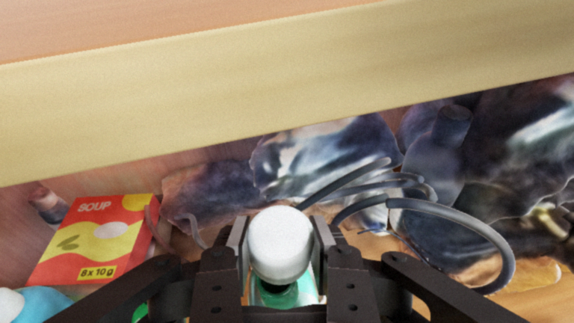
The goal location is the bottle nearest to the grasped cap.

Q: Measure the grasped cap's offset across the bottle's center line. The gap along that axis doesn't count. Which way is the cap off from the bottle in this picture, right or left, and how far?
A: Right, 4.8 mm
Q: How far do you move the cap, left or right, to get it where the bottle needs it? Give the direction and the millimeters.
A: 4.8 mm left
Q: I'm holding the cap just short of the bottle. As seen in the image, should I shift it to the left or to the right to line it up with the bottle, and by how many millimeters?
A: To the left, 4.8 mm
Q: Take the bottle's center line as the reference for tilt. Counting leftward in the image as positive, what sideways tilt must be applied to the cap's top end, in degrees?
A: 5°
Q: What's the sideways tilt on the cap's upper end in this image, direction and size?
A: Right, 5°
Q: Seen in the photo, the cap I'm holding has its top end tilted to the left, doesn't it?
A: No
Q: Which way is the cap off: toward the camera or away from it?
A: Away from the camera, 0.9 mm.
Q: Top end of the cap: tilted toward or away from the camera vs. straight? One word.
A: toward
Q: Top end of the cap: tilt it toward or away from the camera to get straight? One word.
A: away
